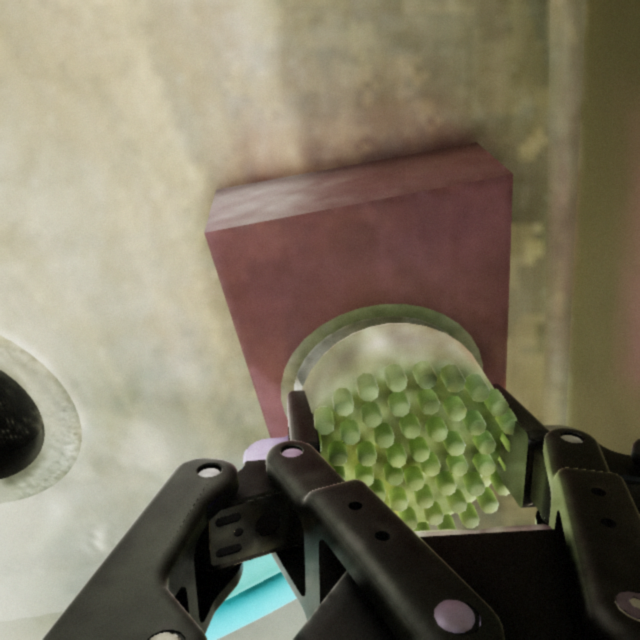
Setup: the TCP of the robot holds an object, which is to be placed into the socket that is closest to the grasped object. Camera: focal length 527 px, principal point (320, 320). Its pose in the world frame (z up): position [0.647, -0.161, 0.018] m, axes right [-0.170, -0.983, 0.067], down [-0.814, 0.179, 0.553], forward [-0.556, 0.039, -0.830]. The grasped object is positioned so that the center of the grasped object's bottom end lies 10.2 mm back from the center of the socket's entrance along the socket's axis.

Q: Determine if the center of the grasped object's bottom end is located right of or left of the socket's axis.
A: Right

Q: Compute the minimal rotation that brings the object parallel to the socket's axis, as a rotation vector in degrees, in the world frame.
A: [-1, -7, 0]

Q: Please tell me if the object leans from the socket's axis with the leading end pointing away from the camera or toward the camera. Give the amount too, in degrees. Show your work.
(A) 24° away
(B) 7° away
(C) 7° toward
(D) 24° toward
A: If it were straight, the object would be seen about 44° from end-on
It's seen about 37° from end-on
Its back end leans 44 - 37 = 7° toward the camera, so its leading end points away from the camera
Answer: B

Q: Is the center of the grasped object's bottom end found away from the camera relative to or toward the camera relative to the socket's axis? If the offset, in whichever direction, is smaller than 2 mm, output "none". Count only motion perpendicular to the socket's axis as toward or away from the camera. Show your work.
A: Leading end at (389, 398), socket at (382, 389)
Gap along the axis ≈ 10.2 mm
Pushed straight in, it lands at (384, 378)
Its miss has a component of 10.3 px toward the camera
Scale that way ≈ 2.13 px/mm
Offset = 10.3 / 2.13 = 4.8 mm
Answer: Toward

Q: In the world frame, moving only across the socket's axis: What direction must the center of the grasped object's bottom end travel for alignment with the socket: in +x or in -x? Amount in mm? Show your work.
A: Move right ≈ -1.7 mm, along [0.08, -1.00, 0.00]
Move away from the camera ≈ 4.8 mm, along [-1.00, -0.08, 0.00]
x: -1.7 × 0.08 + 4.8 × -1.0 = -4.9 mm
Answer: -x, 4.9 mm

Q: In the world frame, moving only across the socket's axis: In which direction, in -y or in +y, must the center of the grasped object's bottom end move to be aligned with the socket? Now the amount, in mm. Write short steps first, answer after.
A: Move right ≈ -1.7 mm, along [0.08, -1.00, 0.00]
Move away from the camera ≈ 4.8 mm, along [-1.00, -0.08, 0.00]
y: -1.7 × -1.0 + 4.8 × -0.08 = 1.3 mm
Answer: +y, 1.3 mm
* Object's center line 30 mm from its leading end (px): (409, 459)
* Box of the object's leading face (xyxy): [302, 320, 475, 465]
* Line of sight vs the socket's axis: 42°
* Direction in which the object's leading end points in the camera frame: [-0.07, -0.45, 0.89]
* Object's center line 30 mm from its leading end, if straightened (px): (408, 469)
